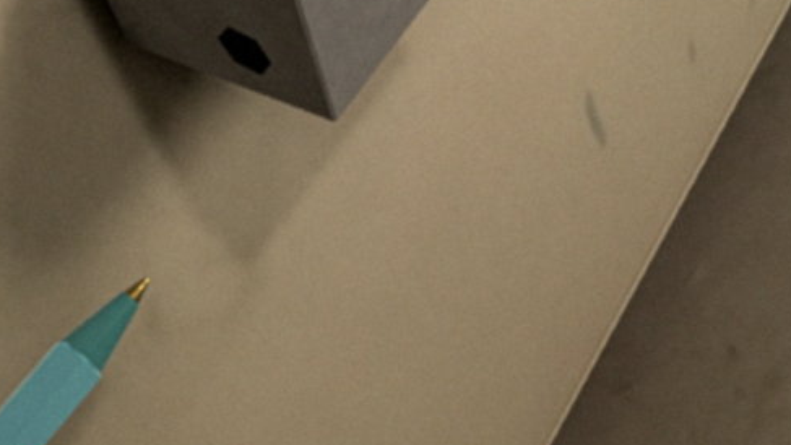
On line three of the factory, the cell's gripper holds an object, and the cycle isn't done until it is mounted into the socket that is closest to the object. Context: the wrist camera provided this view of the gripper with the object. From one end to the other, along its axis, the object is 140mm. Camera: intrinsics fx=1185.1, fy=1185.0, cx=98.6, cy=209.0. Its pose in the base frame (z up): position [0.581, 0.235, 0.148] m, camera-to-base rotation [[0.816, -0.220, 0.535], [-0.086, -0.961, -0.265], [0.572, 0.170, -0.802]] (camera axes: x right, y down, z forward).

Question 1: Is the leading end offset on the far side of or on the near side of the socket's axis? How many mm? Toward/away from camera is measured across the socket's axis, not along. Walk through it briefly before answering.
Leading end at x=147, y=279, socket at x=244, y=51
Gap along the axis ≈ 32.4 mm
Pushed straight in, it lands at x=286, y=101
Its miss has a component of 13.7 px to the far side
Scale that way ≈ 3.23 px/mm
Offset = 13.7 / 3.23 = 4.2 mm
Answer: 4.2 mm to the far side
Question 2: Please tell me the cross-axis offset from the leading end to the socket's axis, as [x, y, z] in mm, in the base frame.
[-5.6, 7.7, -1.6]
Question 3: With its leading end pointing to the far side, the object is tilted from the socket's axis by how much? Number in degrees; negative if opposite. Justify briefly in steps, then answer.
If it were straight, the object would be seen about 75° from end-on
It's seen about 78° from end-on
Its rear end leans 78 - 75 = 3° to the far side, so its leading end points to the near side
Answer: -3
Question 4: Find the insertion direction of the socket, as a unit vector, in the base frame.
[0.81, 0.59, 0.00]
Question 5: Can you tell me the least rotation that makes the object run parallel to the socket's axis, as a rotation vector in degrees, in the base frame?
[-2, 3, 0]
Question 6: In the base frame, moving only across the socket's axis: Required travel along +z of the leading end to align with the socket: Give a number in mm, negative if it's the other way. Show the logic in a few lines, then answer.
Move right ≈ -8.7 mm, along [0.48, -0.65, 0.59]
Move to the far side ≈ -4.3 mm, along [0.35, -0.47, -0.81]
z: -8.7 × 0.59 + -4.3 × -0.81 = -1.6 mm
Answer: -1.6
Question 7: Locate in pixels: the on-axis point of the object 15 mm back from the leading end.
x=73, y=366
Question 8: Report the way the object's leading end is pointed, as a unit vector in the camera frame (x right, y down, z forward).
[0.64, -0.73, 0.23]
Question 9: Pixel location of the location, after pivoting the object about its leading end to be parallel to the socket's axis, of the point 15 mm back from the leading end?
x=77, y=368
